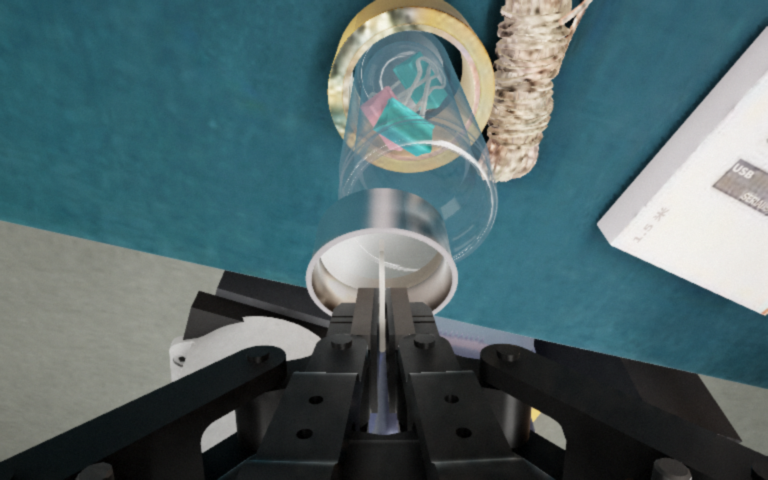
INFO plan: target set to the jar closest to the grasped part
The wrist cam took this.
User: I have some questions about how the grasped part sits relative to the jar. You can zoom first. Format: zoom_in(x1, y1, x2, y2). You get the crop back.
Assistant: zoom_in(210, 110, 580, 480)
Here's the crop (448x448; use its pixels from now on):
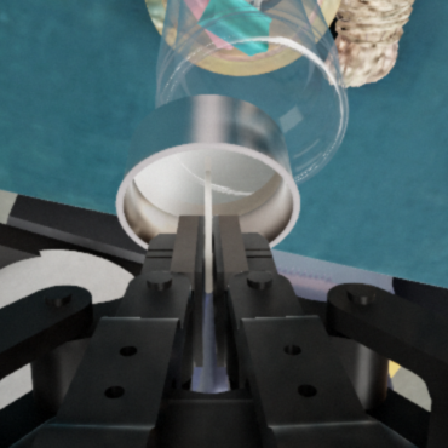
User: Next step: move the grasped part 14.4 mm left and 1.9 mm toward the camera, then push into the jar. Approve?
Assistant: No. That move goes the wrong way. Swing the grasped part's back end 10° toward the camera, pivoting on its leading end. Shift the grasped part 14.4 mm right and 1.9 mm toward the camera. Then push it straight in.
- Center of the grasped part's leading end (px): [207, 156]
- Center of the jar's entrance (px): [252, 122]
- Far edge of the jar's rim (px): [254, 190]
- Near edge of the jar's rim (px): [250, 43]
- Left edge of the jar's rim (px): [167, 127]
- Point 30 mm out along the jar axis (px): [259, 178]
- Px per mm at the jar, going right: 3.1
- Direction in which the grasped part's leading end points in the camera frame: [-0.01, -0.70, 0.72]
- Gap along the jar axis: 14.7 mm
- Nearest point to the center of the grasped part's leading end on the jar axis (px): [255, 148]
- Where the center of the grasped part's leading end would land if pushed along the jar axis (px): [208, 130]
